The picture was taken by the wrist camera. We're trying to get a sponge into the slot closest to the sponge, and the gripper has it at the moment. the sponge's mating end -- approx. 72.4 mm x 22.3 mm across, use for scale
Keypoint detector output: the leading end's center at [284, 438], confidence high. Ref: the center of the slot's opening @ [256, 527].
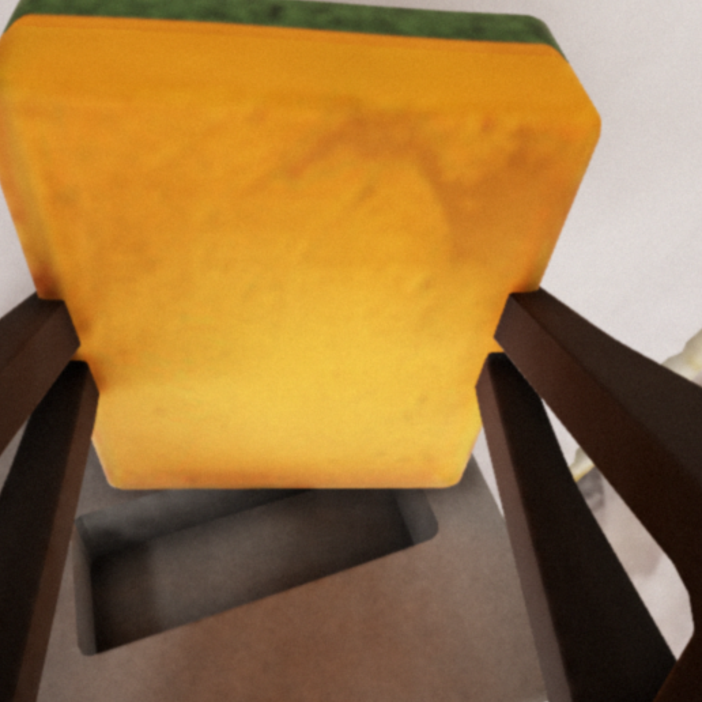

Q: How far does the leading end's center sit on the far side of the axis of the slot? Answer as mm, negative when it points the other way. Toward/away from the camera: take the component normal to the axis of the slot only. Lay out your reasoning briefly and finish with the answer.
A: Leading end at [284, 438], slot at [256, 527]
Gap along the axis ≈ 12.4 mm
Pushed straight in, it lands at [283, 464]
Its miss has a component of 63.1 px farther from the camera
Scale that way ≈ 4.84 px/mm
Offset = 63.1 / 4.84 = 13.0 mm
Final answer: 13.0
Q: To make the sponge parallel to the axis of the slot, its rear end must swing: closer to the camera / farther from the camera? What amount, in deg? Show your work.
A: Leading end at [284, 438]
50 mm back along its center line: [291, 305]
If it were straight, that would be at [289, 301]
The difference has a component of 3.7 px closer to the camera
At about 5.03 px/mm, that's 3.7 / 5.03 = 0.7 mm
Its rear end leans asin(0.7 / 50) = 1° that way, so its leading end points farther from the camera
Final answer: 1° farther
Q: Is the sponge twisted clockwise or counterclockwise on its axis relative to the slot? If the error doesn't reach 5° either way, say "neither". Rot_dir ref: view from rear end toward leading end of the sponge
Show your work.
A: Across its leading end, its midline runs from [121, 439] to [444, 438]
Matched to the slot, that would run from [119, 485] to [431, 396]
So it's rolled about 15° clockwise
Final answer: Clockwise
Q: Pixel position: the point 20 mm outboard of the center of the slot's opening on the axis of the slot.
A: [255, 488]
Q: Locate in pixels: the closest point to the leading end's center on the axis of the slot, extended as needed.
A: [255, 503]
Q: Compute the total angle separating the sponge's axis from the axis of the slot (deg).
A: 1
